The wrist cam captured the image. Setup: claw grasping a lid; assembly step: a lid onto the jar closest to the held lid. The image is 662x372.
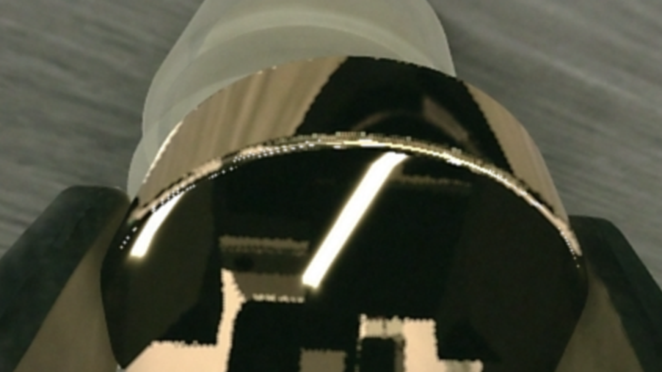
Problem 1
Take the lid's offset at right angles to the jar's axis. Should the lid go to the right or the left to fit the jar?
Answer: It should go to the left.
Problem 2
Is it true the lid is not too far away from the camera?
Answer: Yes
